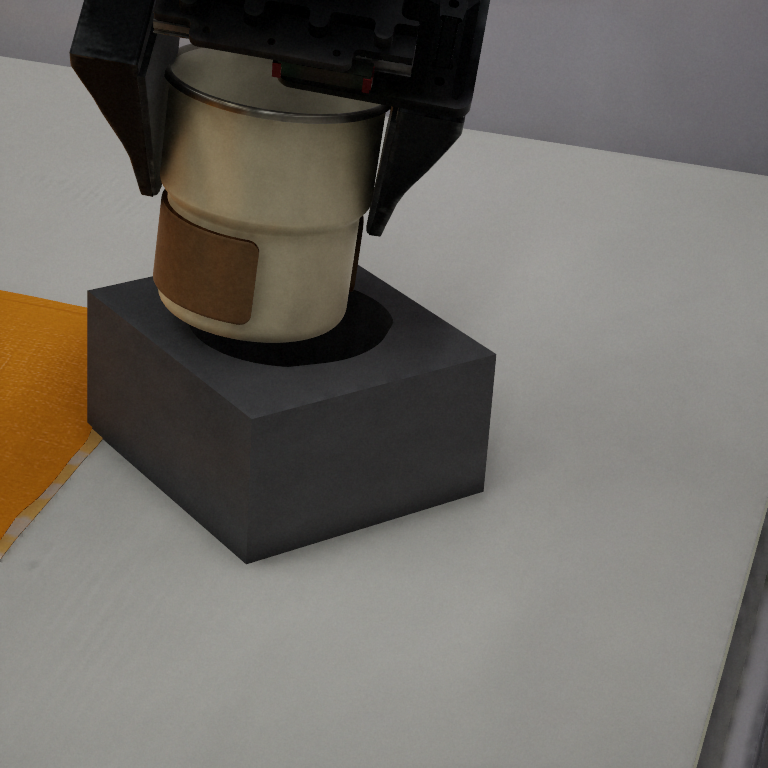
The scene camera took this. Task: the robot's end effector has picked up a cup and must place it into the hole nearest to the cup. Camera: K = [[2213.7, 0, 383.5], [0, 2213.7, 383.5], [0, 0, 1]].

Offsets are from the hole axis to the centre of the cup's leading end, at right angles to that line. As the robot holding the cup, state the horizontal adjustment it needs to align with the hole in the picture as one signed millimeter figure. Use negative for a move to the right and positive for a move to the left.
-14 mm

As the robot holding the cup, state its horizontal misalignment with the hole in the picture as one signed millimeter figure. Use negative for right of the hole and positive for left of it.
+14 mm

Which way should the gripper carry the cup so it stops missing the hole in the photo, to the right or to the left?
It should carry it to the right.

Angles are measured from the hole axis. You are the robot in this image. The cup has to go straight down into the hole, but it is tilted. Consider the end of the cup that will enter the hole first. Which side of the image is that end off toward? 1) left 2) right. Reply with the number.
1

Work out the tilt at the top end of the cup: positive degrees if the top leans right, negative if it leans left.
+4.9°

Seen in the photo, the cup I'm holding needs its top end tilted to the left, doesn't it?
Yes

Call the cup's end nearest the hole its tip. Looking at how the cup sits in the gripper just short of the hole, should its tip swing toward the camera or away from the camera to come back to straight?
Its tip should swing 1.6° away from the camera.
